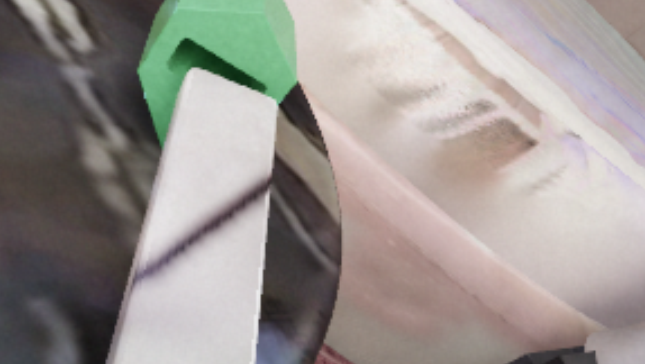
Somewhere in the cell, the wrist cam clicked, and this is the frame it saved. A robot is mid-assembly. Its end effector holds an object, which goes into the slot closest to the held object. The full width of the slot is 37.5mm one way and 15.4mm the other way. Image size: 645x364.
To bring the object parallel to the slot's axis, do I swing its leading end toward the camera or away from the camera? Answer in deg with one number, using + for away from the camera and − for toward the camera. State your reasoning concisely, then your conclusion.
Leading end at (228, 94)
50 mm back along its center line: (212, 187)
If it were straight, that would be at (219, 175)
The difference has a component of 12.9 px away from the camera
At about 2.44 px/mm, that's 12.9 / 2.44 = 5.3 mm
Its tail end leans asin(5.3 / 50) = 6° that way, so its leading end points toward the camera
=> +6

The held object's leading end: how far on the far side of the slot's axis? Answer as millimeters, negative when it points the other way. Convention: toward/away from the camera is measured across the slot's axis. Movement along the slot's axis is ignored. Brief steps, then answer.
Leading end at (228, 94), slot at (216, 77)
Gap along the axis ≈ 4.5 mm
Pushed straight in, it lands at (229, 88)
Its miss has a component of 9.4 px away from the camera
Scale that way ≈ 2.33 px/mm
Offset = 9.4 / 2.33 = 4.0 mm
=> +4.0

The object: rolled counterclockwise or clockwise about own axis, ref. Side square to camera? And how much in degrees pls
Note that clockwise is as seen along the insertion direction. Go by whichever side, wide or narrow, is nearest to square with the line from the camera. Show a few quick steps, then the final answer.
Across its leading end, its midline runs from (186, 77) to (270, 111)
Square to the camera, that would run from (183, 86) to (274, 101)
So it's rolled about 15° clockwise
=> clockwise, 15°

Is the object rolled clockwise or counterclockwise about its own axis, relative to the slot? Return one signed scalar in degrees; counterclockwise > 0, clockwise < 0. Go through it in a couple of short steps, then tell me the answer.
Across its leading end, its midline runs from (186, 77) to (270, 111)
Matched to the slot, that would run from (189, 71) to (266, 116)
So it's rolled about 10° counterclockwise
=> +10

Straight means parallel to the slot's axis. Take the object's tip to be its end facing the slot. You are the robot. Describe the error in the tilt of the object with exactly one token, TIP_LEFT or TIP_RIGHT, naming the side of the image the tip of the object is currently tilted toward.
TIP_RIGHT
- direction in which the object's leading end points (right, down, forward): [0.16, -0.73, 0.67]
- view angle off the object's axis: 37°
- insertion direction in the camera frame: [0.11, -0.66, 0.74]
